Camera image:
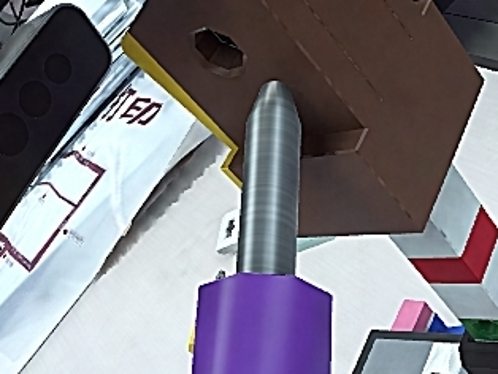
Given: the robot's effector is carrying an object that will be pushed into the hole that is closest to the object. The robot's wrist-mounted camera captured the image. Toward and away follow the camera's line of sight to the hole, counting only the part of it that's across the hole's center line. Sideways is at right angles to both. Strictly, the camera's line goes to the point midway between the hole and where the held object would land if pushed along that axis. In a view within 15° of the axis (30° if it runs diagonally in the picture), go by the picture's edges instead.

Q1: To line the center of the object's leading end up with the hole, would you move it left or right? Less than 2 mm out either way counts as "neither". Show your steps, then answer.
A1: Leading end at (275, 88), hole at (216, 52)
Gap along the axis ≈ 2.2 mm
Pushed straight in, it lands at (282, 76)
Its miss has a component of 68.6 px right
Scale that way ≈ 7.41 px/mm
Offset = 68.6 / 7.41 = 9.3 mm
Final answer: Left
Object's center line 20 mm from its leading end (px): (268, 222)
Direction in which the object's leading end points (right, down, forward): [0.04, -0.91, 0.41]
